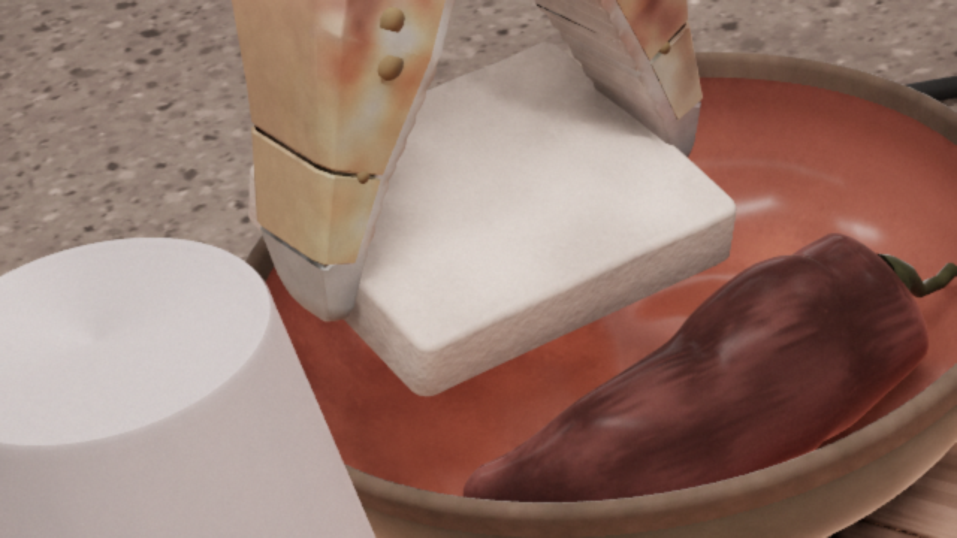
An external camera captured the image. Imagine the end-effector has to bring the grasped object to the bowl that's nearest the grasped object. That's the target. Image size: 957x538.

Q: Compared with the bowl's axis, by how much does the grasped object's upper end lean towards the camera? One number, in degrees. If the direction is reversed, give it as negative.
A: 11
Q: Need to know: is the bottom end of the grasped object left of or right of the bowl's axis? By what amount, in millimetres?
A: Left, 32.1 mm
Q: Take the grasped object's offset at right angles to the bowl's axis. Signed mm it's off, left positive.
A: 32.1 mm
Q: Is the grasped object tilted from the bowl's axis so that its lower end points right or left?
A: Left
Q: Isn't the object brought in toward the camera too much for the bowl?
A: Yes
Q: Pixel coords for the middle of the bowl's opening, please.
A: (622, 257)
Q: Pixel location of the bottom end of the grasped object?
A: (489, 239)
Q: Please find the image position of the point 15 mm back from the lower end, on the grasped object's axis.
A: (492, 194)
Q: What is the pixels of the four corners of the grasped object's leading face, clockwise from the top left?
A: (244, 218), (549, 90), (733, 260), (421, 405)
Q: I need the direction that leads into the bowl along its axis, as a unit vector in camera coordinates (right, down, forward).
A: [0.15, 0.83, 0.54]
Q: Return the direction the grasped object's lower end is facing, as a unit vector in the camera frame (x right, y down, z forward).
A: [-0.06, 0.73, 0.68]
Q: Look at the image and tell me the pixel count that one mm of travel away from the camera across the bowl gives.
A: 2.2
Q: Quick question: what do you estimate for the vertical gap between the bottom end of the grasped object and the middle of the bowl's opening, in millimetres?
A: 15.5 mm
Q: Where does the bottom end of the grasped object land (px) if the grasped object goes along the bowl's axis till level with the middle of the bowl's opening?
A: (498, 291)
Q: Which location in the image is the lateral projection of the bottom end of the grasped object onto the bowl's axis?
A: (614, 206)
